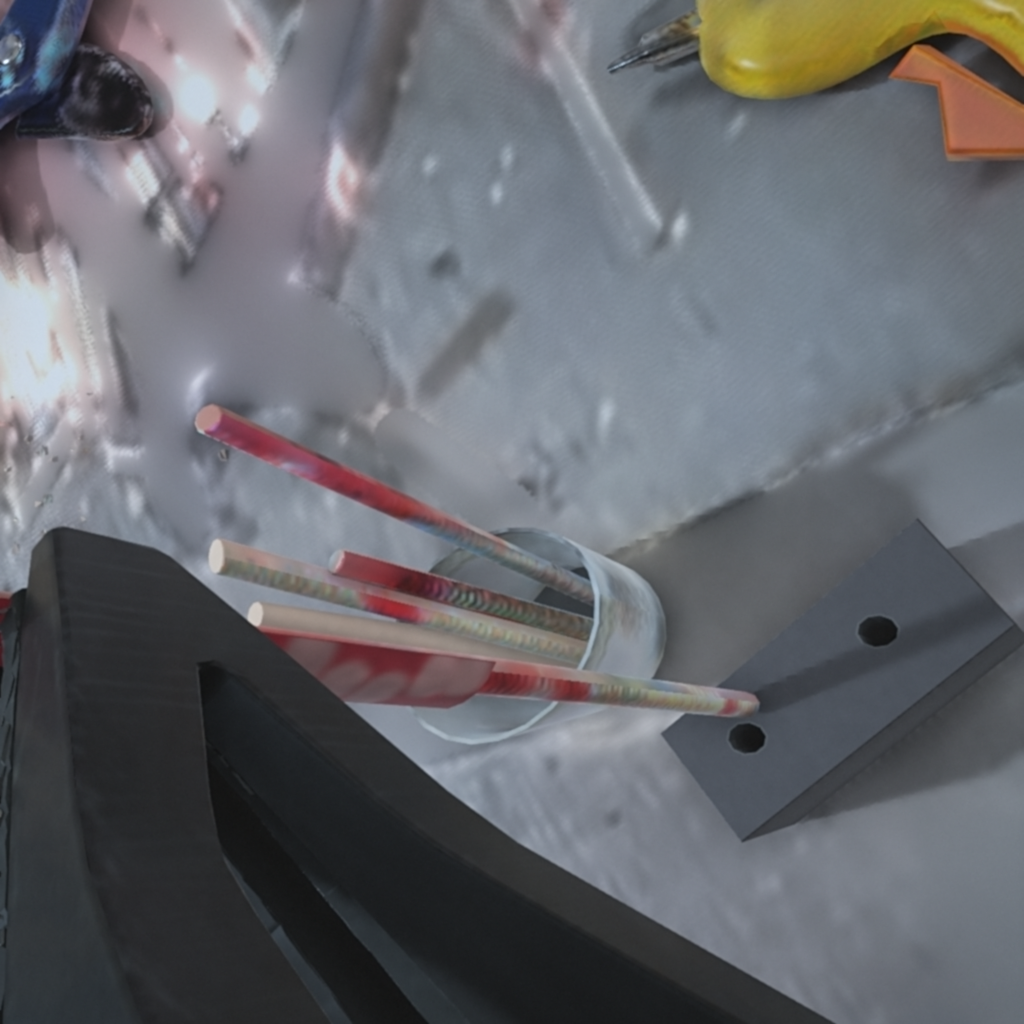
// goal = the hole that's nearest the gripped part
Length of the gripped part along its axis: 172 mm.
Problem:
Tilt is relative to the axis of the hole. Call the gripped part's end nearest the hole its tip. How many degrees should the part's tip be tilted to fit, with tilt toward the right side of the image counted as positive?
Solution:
-6.7°

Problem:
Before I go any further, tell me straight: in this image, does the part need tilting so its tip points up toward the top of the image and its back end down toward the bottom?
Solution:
Yes

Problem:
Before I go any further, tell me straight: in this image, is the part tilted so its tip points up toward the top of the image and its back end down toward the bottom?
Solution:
No

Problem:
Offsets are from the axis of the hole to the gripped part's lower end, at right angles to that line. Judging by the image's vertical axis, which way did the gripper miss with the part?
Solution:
Up

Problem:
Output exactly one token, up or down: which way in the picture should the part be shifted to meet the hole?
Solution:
down

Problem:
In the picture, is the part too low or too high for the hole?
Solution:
It's too high in the picture.

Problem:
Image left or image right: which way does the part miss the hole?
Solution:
Image right

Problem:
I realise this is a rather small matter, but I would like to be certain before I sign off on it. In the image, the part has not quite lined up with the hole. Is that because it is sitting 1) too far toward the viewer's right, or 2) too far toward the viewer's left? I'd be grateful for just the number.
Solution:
1
